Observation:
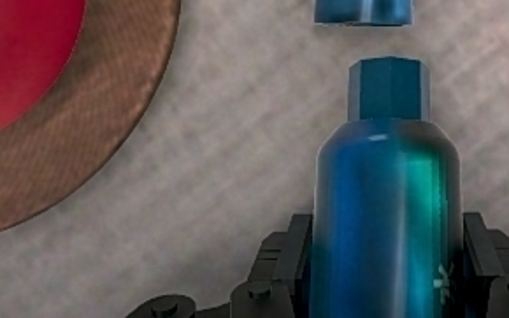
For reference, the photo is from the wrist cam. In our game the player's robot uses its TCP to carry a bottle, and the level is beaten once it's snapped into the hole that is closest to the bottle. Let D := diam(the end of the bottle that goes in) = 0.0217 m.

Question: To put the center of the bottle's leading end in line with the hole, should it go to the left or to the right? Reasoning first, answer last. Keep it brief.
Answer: Leading end at [389, 68], hole at [363, 24]
Gap along the axis ≈ 12.5 mm
Pushed straight in, it lands at [390, 25]
Its miss has a component of 26.4 px to the right
Scale that way ≈ 3.44 px/mm
Offset = 26.4 / 3.44 = 7.7 mm
Answer: Left
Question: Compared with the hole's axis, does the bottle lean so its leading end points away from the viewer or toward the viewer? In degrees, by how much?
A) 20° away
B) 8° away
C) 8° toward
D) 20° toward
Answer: A
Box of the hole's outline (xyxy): [321, 23, 406, 25]
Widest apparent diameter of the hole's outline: 85 px
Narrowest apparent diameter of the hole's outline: 2 px
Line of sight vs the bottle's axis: 73°
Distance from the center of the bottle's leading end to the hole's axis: 7.7 mm
